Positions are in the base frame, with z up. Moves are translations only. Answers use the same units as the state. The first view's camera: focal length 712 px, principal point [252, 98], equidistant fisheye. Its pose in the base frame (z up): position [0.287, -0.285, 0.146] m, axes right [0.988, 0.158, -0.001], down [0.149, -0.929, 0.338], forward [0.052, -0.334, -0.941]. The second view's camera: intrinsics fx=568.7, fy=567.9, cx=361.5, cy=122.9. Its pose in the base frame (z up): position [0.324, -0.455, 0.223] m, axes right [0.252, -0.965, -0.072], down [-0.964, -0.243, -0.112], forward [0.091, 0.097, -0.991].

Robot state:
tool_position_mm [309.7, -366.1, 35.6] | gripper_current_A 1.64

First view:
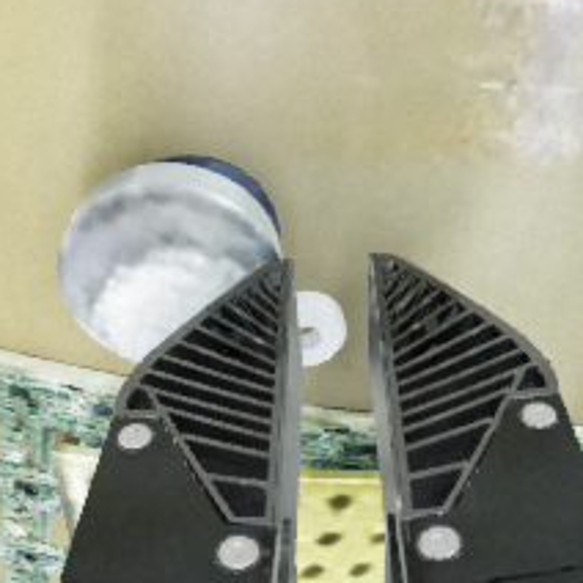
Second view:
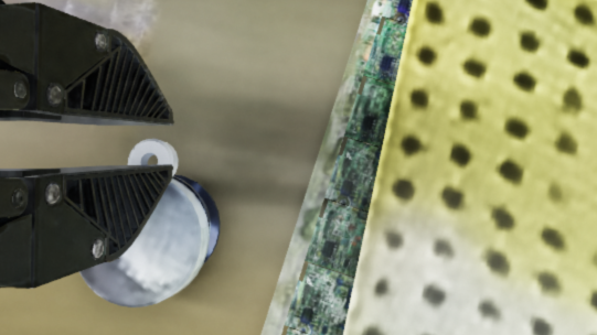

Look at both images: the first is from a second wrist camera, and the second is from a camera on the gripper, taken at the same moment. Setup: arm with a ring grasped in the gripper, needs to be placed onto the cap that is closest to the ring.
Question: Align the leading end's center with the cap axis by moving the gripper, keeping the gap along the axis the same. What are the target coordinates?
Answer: [282.0, -364.7, 35.6]
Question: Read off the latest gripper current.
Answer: 1.64 A
